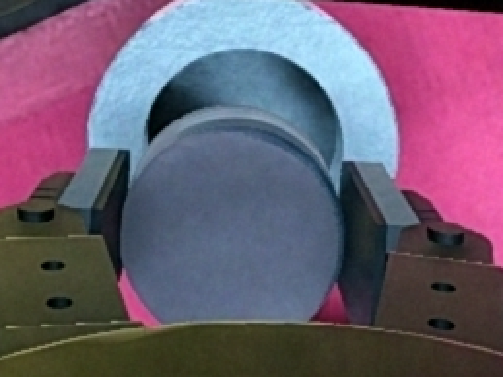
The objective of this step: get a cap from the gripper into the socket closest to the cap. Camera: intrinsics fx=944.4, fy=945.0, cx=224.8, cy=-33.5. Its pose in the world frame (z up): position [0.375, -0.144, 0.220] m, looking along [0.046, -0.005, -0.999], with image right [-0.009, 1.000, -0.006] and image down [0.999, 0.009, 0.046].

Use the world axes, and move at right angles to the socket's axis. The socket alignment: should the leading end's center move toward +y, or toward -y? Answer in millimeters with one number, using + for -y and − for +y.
-2.1
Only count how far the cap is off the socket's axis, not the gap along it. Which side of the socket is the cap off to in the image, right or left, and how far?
Left, 2.2 mm
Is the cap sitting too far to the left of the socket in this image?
Yes
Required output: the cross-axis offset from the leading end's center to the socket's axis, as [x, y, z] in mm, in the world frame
[-8.4, 2.1, 0.0]
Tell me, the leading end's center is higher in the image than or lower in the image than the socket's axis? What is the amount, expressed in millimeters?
lower, 8.4 mm
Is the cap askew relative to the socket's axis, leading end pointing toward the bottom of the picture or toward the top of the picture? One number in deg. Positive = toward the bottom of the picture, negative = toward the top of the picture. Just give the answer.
0
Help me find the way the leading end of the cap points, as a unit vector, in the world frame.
[0.00, 0.00, -1.00]
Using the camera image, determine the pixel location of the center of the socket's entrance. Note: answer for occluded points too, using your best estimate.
(242, 148)
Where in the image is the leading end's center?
(231, 206)
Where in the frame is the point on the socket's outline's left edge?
(142, 148)
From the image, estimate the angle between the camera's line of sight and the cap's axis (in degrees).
17°
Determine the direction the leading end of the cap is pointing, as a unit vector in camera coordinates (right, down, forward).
[0.00, -0.05, 1.00]
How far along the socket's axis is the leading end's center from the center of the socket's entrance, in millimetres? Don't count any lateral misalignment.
Hard to tell from nearly end-on: probably 2 to 23 mm. A look from the side would settle it.
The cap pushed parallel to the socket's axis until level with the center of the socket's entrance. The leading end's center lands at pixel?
(231, 189)
